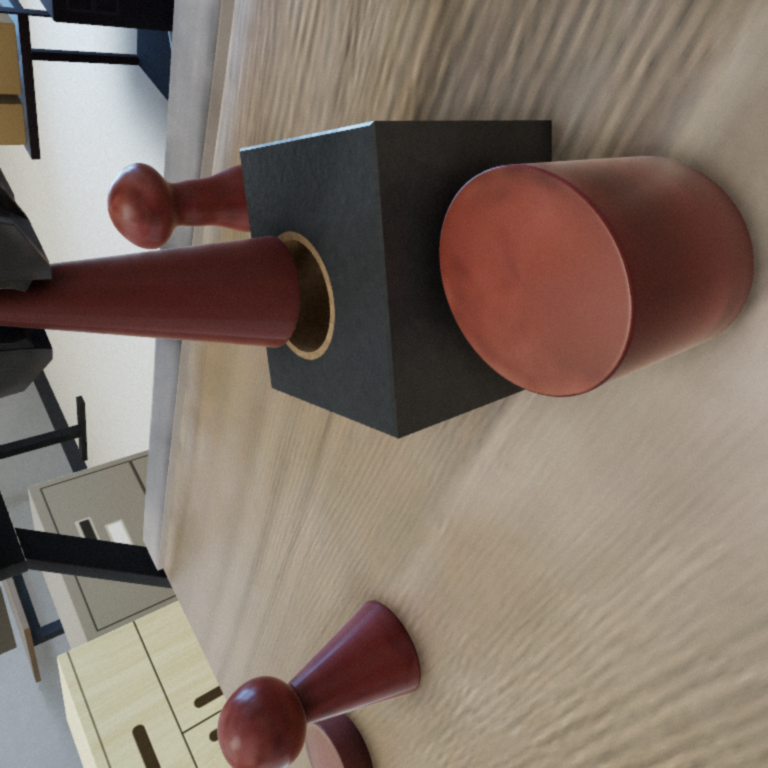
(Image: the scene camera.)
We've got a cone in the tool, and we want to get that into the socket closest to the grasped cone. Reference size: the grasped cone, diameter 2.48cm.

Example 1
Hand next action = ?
Tilt the cone's rear end 8 degrees toward the bottom of the picture, pivoting on its leading end. Shift the cone 2.0 mm toward the bottom of the picture and 3.0 mm to the near side. Then guide it straight in.
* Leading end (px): (273, 292)
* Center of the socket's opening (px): (297, 297)
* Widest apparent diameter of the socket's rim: 115 px
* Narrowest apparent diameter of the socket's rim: 57 px
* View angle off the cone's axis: 62 degrees
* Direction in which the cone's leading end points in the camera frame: [0.79, -0.11, 0.61]
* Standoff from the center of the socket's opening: 4.4 mm
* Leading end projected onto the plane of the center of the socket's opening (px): (289, 289)
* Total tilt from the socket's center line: 8 degrees
